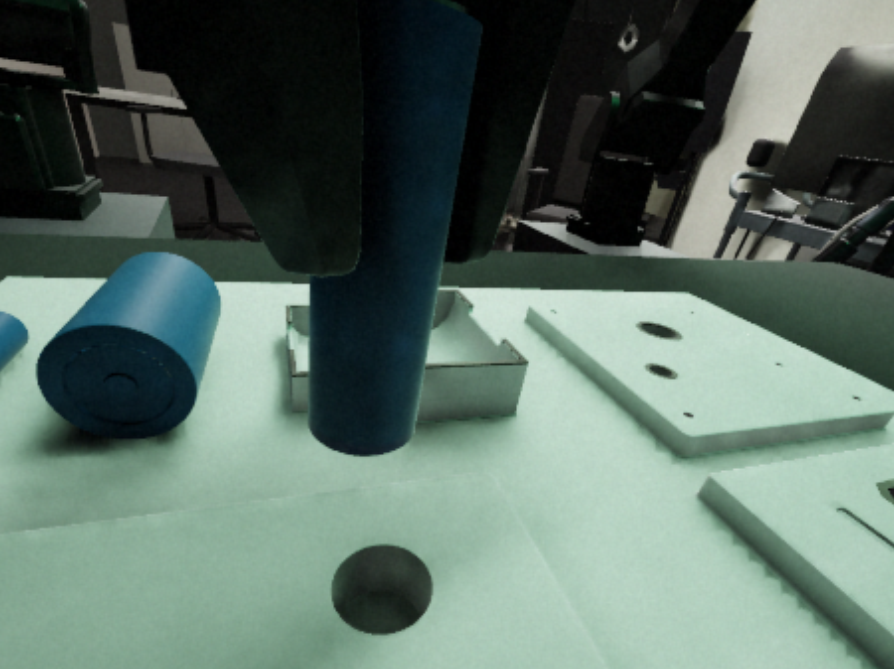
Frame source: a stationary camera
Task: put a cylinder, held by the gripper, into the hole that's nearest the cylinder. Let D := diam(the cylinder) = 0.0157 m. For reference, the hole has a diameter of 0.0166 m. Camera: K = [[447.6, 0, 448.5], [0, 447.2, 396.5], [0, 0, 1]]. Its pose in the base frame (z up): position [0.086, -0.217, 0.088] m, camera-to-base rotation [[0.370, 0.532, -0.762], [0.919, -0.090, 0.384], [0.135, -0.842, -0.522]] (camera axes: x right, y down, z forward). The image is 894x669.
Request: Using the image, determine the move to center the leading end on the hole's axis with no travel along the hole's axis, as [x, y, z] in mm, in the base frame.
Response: [9.2, 2.3, 0.0]
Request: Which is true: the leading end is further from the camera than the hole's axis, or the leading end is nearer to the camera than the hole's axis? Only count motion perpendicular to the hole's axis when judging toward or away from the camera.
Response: Further
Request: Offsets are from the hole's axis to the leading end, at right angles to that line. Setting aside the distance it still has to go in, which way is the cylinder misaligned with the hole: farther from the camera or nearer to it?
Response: Farther
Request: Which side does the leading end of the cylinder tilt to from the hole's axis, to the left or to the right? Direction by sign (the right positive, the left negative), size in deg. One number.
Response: -2
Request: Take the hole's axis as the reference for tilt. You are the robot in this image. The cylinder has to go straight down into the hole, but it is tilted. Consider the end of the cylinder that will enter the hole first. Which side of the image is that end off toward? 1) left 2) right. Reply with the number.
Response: 1
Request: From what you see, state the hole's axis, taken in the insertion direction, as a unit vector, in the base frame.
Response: [0.00, 0.00, -1.00]
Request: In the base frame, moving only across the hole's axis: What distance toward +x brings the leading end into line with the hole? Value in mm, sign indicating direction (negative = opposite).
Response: +9.2
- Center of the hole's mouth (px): x=382, y=585
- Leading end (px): x=362, y=424
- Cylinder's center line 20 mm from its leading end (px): x=374, y=298
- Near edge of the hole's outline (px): x=381, y=634
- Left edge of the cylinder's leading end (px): x=308, y=419
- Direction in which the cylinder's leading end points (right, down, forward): [-0.17, 0.83, 0.53]
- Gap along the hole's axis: 27.4 mm
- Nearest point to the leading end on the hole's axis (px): x=394, y=460
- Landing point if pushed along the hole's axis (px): x=357, y=545
